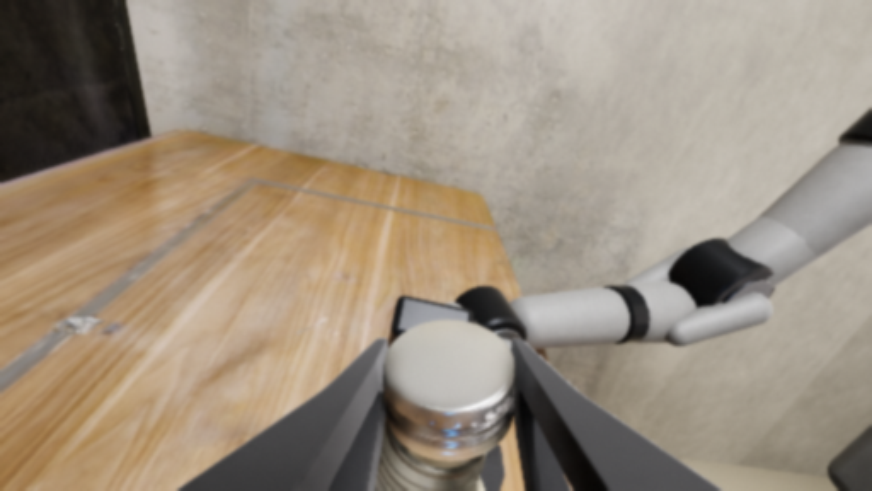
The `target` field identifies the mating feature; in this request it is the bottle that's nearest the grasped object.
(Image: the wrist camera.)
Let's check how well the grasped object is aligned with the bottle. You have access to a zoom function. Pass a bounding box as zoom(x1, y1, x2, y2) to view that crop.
zoom(320, 291, 520, 491)
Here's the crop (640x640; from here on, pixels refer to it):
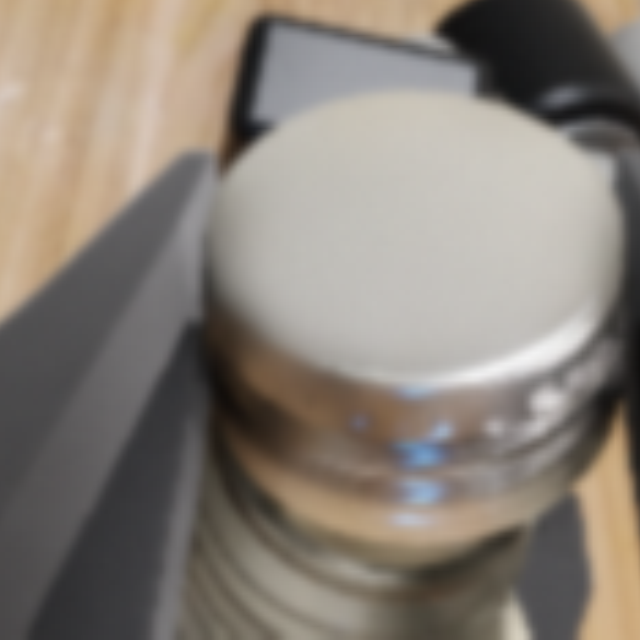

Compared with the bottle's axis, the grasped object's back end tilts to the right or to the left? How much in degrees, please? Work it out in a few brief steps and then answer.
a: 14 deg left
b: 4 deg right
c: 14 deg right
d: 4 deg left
Lower end at [414, 351]
10 mm back along its center line: [414, 271]
If it were straight, that would be at [441, 275]
The difference has a component of 26.5 px to the left
At about 11.18 px/mm, that's 26.5 / 11.18 = 2.4 mm
Its back end leans asin(2.4 / 10) = 14° that way, so its lower end points to the right
=> a
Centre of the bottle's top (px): [382, 417]
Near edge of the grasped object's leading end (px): [353, 536]
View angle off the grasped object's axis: 42 deg
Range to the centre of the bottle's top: 13.1 cm
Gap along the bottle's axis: 10.2 mm
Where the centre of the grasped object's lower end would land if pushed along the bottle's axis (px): [388, 423]
